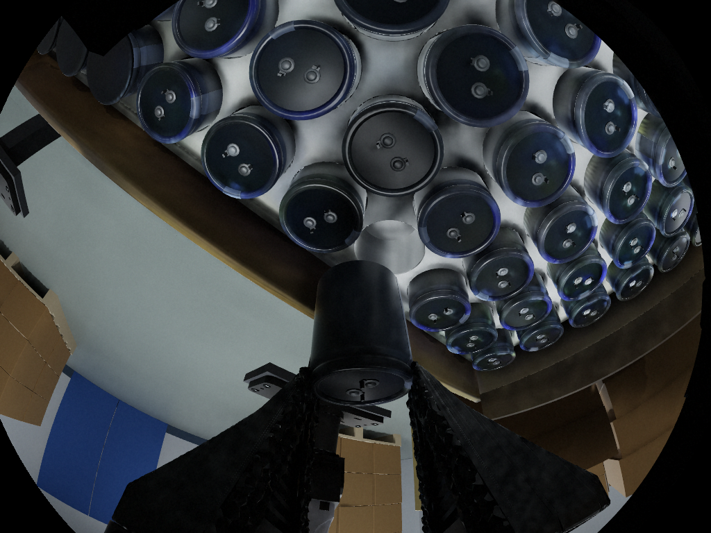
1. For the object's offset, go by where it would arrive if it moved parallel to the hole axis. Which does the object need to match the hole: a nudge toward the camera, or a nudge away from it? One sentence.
It needs a nudge away from the camera.
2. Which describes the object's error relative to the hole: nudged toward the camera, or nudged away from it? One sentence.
It's nudged toward the camera.
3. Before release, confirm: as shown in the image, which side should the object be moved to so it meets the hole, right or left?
Right
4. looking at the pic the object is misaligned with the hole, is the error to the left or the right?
to the left
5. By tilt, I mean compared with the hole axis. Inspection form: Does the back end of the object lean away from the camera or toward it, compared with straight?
The back end leans 2° toward the camera.
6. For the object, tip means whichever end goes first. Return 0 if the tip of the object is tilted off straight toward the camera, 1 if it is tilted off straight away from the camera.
1
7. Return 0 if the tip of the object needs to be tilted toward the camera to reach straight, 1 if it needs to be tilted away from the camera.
0
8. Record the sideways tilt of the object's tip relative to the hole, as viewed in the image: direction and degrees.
Left, 7°
